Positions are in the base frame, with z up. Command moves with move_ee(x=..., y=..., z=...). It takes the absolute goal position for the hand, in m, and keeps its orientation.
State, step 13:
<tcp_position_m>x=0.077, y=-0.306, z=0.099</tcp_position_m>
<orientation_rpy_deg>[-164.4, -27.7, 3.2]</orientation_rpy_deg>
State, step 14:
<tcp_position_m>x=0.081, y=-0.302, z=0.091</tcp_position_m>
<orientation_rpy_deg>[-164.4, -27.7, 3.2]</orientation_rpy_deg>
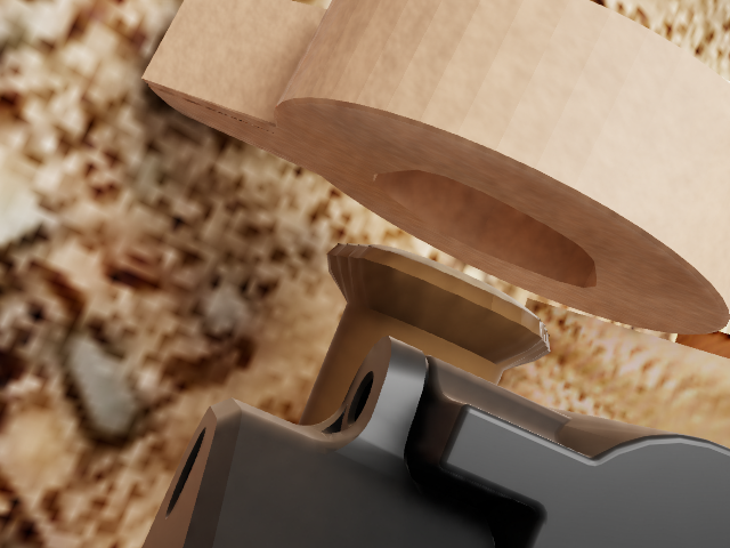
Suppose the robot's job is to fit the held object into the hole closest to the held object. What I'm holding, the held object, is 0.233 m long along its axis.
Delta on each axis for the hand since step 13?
x=0.004, y=0.004, z=-0.008
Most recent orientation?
[-164.4, -27.7, 3.2]
